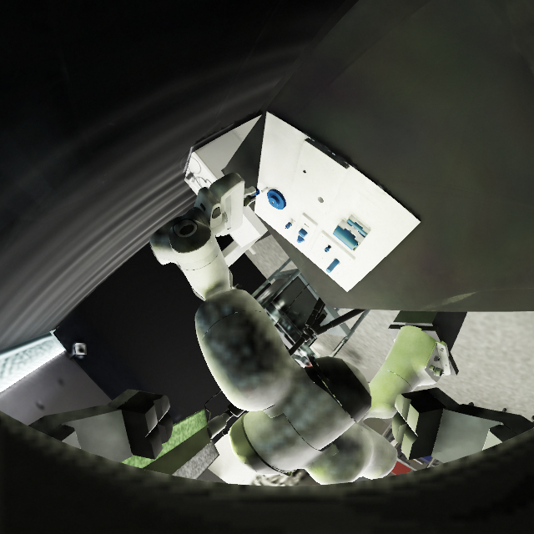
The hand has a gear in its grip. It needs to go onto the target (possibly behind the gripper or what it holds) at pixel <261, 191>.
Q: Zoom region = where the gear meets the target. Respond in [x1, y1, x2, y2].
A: [210, 140, 310, 240]
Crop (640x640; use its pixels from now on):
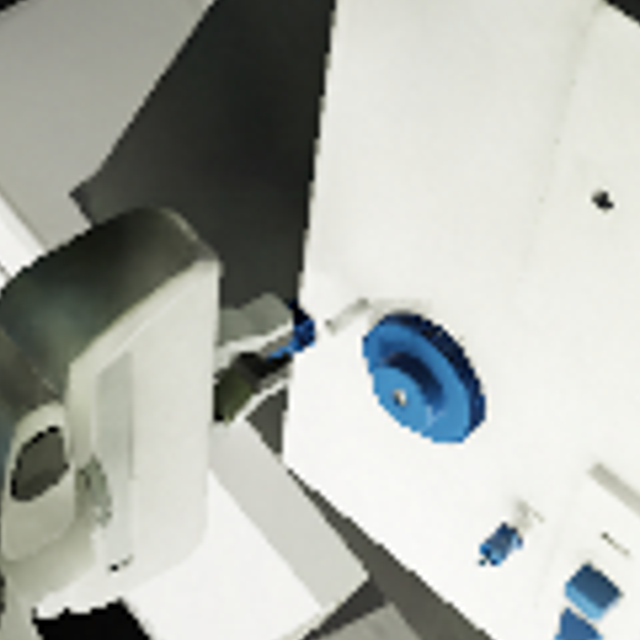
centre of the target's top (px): (329, 329)
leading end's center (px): (303, 322)
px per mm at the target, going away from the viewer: 1.2
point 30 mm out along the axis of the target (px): (279, 367)
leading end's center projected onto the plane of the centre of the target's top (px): (318, 311)
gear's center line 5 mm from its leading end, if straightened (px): (295, 328)

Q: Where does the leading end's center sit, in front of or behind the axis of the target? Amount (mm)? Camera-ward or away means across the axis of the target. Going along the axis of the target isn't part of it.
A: Unclear from this view: probably between 15 mm in front and 4 mm behind. I'd look again from closer, or from another side.

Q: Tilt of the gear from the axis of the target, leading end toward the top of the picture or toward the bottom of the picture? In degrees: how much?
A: Can't tell exactly from this view: somewhere between 12 degrees up and 16 degrees down. A closer look or another angle would help.

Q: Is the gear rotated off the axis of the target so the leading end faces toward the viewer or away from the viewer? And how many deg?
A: Can't tell exactly from this view: somewhere between 21 degrees toward and 8 degrees away. A closer look or another angle would help.
